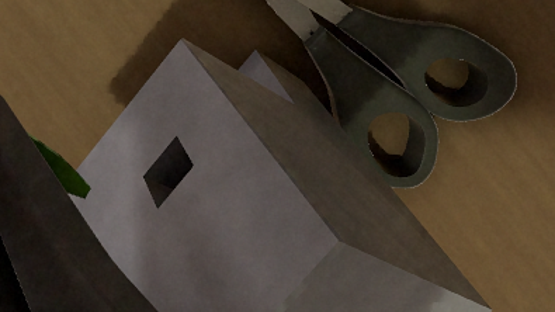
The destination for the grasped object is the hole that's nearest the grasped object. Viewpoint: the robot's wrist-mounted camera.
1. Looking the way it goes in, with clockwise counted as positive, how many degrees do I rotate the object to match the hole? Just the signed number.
+21
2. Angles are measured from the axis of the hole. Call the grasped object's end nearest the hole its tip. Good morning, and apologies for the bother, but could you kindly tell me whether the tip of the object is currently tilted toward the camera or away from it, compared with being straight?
Toward
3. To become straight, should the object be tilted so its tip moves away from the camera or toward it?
It should be tilted so its tip moves away from the camera.
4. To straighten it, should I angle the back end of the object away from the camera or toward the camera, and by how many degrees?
Toward the camera, 14 degrees
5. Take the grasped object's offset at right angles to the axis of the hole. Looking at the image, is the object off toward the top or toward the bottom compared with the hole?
It's off toward the bottom of the image.
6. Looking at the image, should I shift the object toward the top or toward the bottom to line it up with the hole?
Shift it toward the top of the image.
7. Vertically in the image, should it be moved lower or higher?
Higher
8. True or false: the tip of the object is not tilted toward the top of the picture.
True
